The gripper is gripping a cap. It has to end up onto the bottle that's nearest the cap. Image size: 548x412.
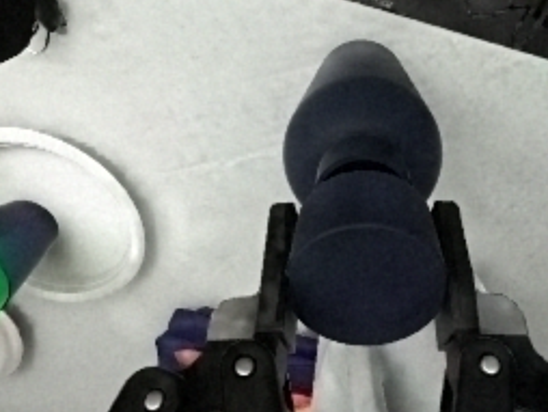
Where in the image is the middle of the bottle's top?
(363, 203)
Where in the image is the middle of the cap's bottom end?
(365, 228)
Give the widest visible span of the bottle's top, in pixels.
104 px
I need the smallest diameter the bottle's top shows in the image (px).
92 px
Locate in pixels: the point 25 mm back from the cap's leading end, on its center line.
(365, 283)
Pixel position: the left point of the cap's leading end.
(297, 230)
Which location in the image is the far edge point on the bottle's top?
(364, 247)
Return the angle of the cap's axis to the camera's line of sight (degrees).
35°
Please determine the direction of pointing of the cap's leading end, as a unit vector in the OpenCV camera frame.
[0.00, -0.50, 0.87]
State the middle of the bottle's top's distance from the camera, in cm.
14.9 cm
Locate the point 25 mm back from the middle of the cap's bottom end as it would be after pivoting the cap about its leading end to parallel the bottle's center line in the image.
(366, 276)
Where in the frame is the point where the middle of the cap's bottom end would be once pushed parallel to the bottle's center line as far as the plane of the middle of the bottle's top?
(364, 203)
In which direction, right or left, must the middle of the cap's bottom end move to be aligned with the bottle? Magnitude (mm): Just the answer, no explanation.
Left, 0.3 mm
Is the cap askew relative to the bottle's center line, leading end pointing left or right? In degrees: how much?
0°
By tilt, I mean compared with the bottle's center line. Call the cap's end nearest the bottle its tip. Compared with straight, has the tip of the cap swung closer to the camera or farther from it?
closer
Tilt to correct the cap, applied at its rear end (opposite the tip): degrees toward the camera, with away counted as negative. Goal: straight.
5°
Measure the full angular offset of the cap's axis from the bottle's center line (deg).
5°
